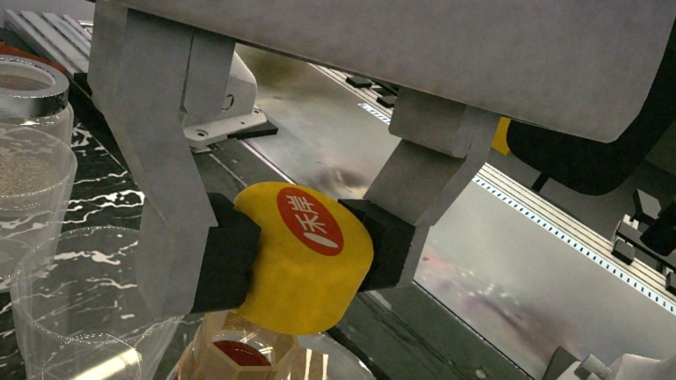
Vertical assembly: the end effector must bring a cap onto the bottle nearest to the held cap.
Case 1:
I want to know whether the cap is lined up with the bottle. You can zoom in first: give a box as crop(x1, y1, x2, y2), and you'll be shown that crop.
crop(160, 100, 430, 370)
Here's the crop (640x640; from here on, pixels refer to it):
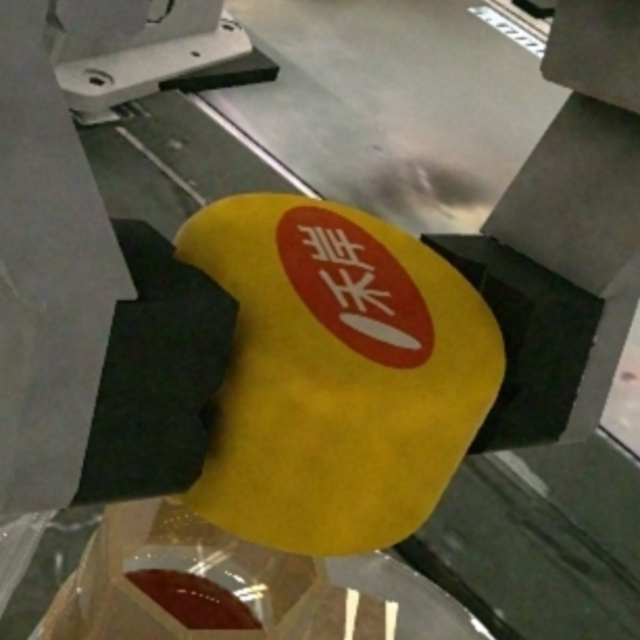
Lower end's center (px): [285, 426]
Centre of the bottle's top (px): [219, 543]
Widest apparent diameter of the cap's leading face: 339 px
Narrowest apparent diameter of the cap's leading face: 213 px
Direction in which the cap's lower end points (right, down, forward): [-0.39, 0.82, 0.41]
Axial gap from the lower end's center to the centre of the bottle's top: 25 mm
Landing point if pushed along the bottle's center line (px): [213, 592]
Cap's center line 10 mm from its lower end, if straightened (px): [320, 346]
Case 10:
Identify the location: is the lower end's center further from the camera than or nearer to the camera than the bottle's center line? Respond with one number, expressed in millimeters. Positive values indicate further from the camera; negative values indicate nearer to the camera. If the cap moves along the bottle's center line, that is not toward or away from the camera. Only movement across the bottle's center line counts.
-6
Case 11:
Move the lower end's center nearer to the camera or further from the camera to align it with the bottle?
Further
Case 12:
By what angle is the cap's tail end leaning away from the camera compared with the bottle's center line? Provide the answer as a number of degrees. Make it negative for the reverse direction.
4
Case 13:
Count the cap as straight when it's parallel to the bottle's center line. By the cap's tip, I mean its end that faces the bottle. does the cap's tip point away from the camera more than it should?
no
